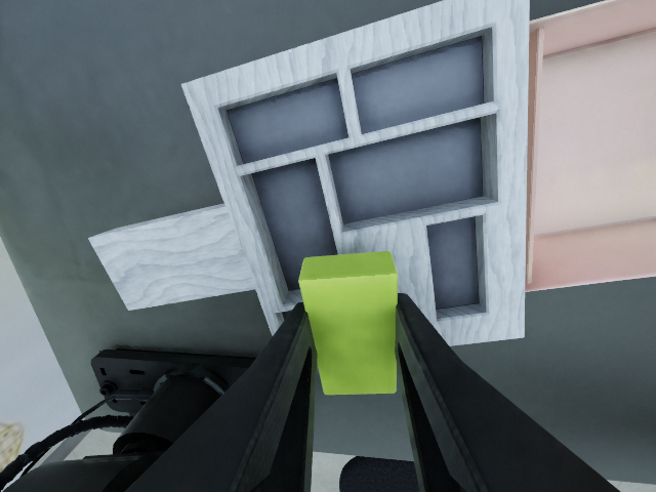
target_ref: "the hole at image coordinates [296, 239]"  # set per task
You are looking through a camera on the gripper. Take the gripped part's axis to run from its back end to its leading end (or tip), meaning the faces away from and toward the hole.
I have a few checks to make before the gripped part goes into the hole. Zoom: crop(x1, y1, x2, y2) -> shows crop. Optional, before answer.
crop(180, 60, 540, 420)
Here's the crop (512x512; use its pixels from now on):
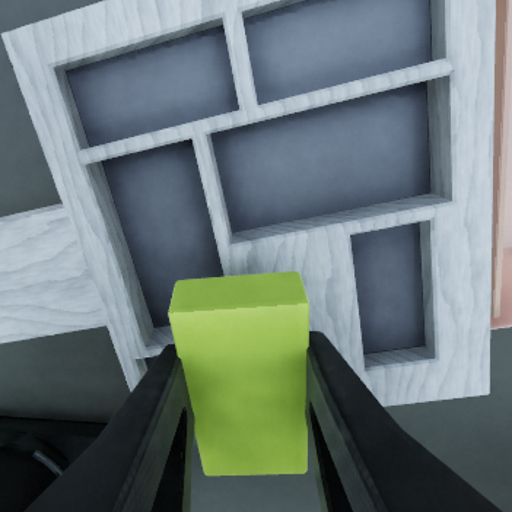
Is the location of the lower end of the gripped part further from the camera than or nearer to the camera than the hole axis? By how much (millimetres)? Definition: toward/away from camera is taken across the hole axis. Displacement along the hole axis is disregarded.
Further, 17.9 mm
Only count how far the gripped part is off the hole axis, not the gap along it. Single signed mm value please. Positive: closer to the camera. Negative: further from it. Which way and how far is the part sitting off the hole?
-17.9
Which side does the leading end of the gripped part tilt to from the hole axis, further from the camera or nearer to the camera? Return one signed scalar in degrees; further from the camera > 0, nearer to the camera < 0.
-9
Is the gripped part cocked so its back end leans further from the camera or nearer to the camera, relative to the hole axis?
Further
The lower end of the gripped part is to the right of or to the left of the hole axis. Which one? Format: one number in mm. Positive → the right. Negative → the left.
29.3
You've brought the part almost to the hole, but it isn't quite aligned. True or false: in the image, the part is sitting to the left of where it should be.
False
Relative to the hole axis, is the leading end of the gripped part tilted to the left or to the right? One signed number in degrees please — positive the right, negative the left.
-5
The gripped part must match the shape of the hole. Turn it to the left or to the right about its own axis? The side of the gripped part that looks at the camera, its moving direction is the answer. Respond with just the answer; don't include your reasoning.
Left
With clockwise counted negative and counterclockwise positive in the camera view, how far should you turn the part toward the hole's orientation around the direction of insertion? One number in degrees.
+7°
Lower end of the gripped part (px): (245, 365)
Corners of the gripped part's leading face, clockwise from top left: (174, 278), (300, 268), (300, 432), (206, 436)
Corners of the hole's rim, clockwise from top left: (81, 163), (193, 136), (238, 334), (142, 349)
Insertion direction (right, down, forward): [0.09, -0.35, 0.93]
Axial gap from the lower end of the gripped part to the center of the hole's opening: 19.9 mm
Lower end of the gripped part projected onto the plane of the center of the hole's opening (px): (245, 327)
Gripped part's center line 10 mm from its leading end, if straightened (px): (245, 390)
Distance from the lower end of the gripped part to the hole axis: 34.3 mm
